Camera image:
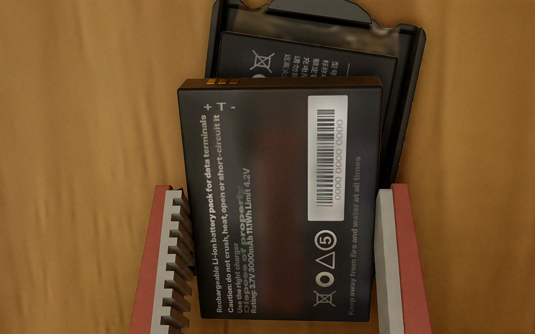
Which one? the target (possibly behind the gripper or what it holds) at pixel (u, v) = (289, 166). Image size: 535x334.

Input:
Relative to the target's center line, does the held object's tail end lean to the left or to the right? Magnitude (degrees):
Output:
2° right

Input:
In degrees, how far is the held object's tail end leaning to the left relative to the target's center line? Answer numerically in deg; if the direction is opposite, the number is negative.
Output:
-2

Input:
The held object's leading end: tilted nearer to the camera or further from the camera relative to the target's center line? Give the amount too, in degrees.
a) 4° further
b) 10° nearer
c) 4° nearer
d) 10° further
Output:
b

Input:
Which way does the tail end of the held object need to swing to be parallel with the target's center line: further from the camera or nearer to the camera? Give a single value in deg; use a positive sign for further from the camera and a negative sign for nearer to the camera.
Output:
-10

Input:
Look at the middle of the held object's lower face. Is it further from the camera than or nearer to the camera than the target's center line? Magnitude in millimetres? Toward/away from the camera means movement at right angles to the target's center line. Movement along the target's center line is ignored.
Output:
8 mm further

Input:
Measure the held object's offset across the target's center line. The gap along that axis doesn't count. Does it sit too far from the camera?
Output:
Yes.

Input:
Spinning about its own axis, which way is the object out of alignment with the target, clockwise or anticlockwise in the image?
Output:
It's out anticlockwise.

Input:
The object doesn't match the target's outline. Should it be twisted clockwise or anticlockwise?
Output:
clockwise
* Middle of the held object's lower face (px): [283, 198]
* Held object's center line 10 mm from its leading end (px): [281, 216]
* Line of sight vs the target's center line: 14°
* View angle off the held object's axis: 28°
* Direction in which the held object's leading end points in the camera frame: [0.07, -0.41, 0.91]

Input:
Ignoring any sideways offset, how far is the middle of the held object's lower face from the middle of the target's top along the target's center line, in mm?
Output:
Unclear when looking along the axis: roughly 1 to 17 mm. A look from the side would help.
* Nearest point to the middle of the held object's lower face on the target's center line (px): [289, 172]
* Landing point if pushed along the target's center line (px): [284, 191]
